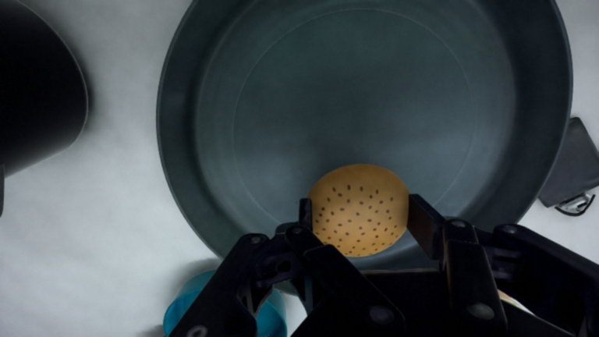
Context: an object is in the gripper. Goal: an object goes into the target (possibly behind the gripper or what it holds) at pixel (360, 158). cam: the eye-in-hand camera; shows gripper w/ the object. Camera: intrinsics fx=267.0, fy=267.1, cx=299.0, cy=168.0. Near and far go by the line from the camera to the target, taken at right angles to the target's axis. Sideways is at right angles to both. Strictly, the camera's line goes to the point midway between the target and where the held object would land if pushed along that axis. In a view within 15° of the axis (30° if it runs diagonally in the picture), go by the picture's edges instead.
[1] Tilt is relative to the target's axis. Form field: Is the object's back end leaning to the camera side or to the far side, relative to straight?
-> The back end leans 3.9° to the far side.
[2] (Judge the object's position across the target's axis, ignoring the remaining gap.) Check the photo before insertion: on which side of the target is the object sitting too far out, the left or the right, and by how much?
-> The left, 15.5 mm
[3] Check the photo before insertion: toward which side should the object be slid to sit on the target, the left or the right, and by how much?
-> The right, 15.5 mm
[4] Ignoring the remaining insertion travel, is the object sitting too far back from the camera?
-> Yes.
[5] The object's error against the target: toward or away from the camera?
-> Away
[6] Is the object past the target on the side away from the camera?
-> Yes
